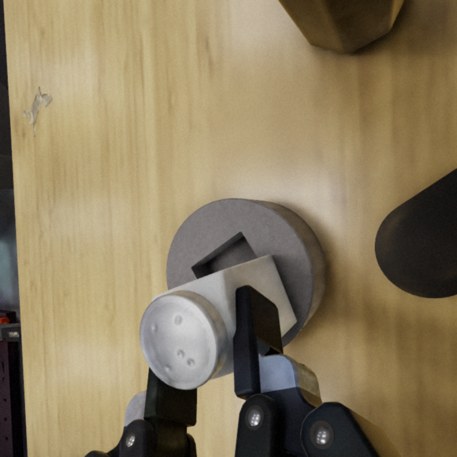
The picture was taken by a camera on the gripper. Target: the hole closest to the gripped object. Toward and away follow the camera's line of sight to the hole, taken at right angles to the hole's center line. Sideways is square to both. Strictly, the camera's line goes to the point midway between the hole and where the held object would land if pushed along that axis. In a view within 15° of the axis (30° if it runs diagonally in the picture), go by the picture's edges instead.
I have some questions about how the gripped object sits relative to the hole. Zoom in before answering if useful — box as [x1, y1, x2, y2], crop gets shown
[110, 150, 380, 420]
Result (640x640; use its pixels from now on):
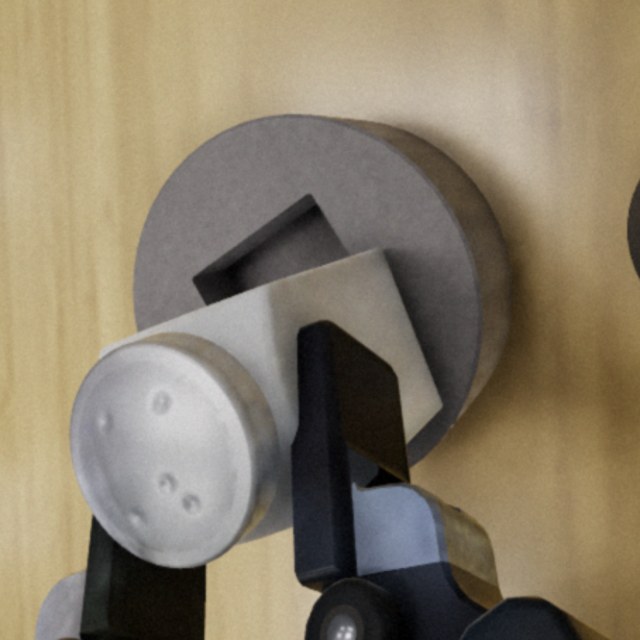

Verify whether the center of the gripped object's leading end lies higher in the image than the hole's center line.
No

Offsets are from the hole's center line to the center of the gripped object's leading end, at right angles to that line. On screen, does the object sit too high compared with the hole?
No

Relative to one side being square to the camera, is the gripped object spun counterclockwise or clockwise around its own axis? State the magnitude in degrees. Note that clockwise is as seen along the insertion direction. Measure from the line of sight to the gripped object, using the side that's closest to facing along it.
10° clockwise

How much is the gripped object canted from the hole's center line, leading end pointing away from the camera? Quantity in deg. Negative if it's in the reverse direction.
-1

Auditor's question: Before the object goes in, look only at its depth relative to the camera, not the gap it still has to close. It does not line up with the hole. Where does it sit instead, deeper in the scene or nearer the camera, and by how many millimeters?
Nearer the camera, 6.4 mm

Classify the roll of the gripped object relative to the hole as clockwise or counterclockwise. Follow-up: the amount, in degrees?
12° clockwise

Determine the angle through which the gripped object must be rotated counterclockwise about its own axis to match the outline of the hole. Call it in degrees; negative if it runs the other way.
12

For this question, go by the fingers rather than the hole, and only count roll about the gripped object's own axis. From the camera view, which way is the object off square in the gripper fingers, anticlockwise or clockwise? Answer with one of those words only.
clockwise

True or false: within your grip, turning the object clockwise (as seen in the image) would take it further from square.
True
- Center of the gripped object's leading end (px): (339, 349)
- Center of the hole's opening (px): (289, 305)
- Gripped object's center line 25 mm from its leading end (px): (286, 380)
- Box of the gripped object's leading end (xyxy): [245, 245, 445, 447]
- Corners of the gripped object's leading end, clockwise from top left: (245, 298), (382, 245), (445, 406), (299, 447)
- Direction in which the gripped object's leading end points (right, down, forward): [0.45, -0.05, 0.89]
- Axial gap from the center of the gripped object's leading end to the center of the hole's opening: 0.4 mm
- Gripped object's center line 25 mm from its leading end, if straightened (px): (288, 379)
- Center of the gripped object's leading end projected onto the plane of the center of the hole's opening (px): (340, 349)
